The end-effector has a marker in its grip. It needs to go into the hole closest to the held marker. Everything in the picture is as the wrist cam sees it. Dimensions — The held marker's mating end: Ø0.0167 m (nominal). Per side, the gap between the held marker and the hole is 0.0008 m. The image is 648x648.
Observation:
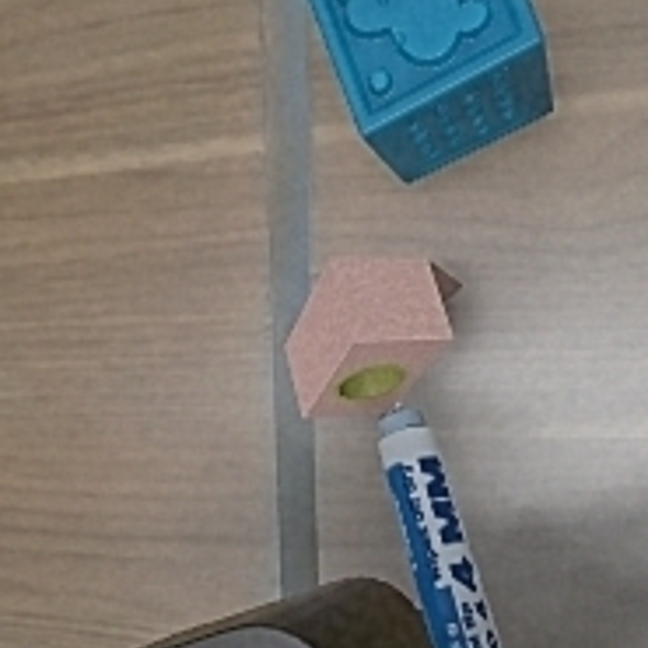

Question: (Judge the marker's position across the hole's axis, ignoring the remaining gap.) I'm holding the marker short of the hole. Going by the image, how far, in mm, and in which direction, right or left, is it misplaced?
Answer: 5.5 mm, right
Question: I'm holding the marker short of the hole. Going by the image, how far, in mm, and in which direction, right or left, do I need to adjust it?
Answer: 5.5 mm, left
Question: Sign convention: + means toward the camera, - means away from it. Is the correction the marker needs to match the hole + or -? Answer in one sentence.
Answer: The correction is +.
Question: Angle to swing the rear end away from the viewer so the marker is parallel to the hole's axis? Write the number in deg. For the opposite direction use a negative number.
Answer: -0.5
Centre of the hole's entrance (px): (370, 383)
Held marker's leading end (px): (397, 408)
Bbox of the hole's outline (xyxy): [338, 367, 401, 398]
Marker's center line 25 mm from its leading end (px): (420, 487)
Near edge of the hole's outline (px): (366, 370)
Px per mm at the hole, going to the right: 3.6
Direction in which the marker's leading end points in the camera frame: [-0.25, -0.92, 0.31]
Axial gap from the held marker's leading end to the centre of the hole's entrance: 4.3 mm
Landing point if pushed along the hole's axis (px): (393, 394)
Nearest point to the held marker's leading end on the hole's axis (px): (374, 397)
